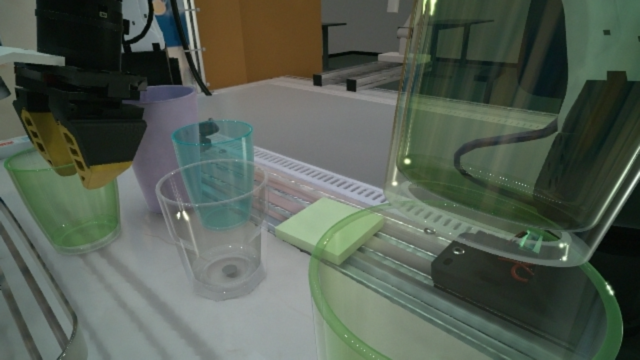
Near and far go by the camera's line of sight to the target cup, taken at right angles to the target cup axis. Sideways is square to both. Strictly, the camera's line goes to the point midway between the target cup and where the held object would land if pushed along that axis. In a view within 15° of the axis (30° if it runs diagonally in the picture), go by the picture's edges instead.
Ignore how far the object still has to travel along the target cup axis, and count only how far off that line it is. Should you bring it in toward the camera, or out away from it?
In toward the camera
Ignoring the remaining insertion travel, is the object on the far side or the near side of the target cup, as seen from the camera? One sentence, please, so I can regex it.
It is on the far side.
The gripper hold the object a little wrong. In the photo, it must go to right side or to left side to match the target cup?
Left side
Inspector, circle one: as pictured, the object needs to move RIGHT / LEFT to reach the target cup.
Left
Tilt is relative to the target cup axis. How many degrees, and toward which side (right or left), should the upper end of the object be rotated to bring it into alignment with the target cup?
9° to the left
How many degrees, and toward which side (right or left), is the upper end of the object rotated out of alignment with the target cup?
9° to the right
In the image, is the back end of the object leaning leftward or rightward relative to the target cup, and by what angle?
Rightward, 9°
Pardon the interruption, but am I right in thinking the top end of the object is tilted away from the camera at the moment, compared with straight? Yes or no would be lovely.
Yes
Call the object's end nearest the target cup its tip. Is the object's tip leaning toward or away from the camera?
It's leaning toward the camera.
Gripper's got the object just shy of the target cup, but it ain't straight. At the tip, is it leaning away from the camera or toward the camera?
Toward
